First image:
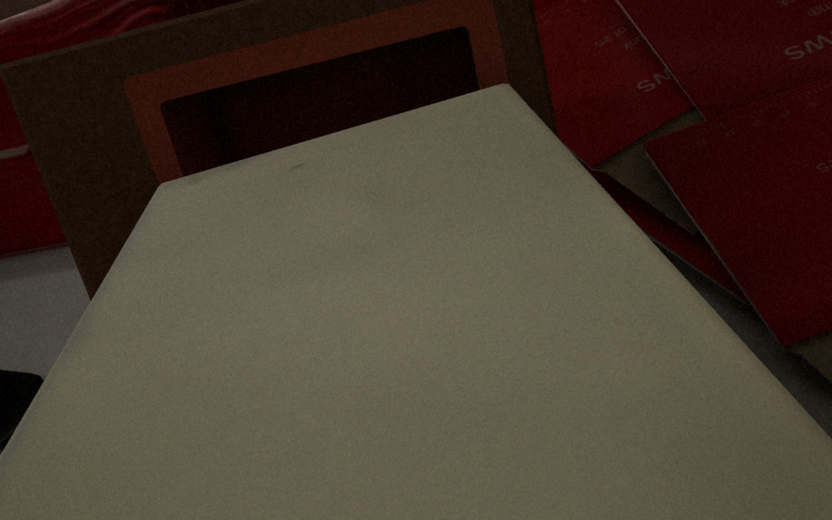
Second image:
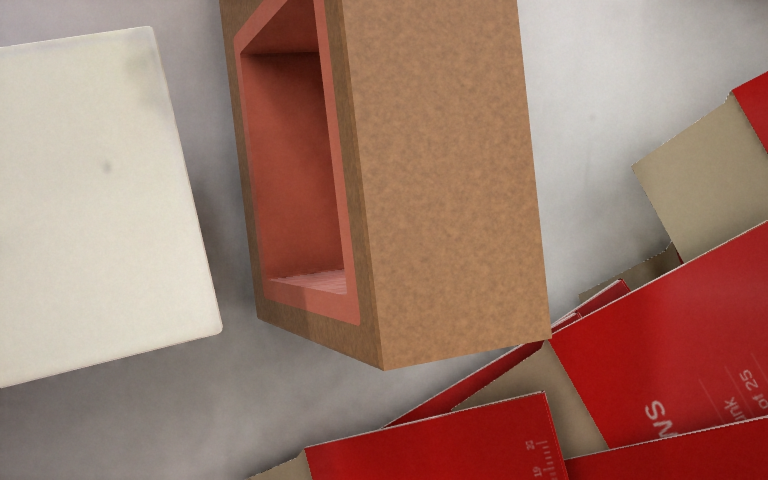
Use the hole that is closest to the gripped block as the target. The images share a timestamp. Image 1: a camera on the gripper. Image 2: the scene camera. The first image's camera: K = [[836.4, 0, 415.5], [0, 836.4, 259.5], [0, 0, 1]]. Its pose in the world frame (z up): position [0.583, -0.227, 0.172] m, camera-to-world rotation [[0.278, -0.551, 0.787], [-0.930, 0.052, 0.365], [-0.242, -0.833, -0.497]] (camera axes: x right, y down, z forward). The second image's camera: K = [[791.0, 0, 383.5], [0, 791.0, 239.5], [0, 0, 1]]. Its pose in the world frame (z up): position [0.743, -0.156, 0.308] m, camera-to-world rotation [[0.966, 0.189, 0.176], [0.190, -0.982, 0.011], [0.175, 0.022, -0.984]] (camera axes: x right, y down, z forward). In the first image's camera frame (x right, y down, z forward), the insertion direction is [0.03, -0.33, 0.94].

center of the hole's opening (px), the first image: (355, 229)
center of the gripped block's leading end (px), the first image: (387, 303)
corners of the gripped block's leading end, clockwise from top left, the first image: (156, 182), (509, 79), (582, 405), (287, 488)
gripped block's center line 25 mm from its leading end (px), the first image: (395, 359)
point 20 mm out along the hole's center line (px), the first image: (347, 254)
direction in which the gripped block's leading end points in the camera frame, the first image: [-0.09, -0.40, 0.91]
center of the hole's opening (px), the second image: (284, 154)
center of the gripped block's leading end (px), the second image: (185, 191)
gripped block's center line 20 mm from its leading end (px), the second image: (114, 205)
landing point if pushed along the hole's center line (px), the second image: (278, 182)
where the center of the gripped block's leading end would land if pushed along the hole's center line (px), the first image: (394, 262)

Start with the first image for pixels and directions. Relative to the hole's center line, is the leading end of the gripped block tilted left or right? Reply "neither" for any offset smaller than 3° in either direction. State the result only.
left

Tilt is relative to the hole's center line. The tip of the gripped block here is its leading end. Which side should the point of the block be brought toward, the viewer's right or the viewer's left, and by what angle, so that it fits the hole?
The viewer's right, 8°

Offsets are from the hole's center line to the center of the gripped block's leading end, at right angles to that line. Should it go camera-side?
Yes.

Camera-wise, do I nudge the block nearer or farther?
nearer

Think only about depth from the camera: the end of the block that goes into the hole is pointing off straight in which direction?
Toward the camera

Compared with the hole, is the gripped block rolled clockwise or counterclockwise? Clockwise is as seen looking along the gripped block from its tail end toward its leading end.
counterclockwise

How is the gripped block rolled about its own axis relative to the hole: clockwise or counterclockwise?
counterclockwise

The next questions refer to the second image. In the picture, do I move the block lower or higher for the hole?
Move it higher in the picture.

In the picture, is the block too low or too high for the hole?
It's too low in the picture.
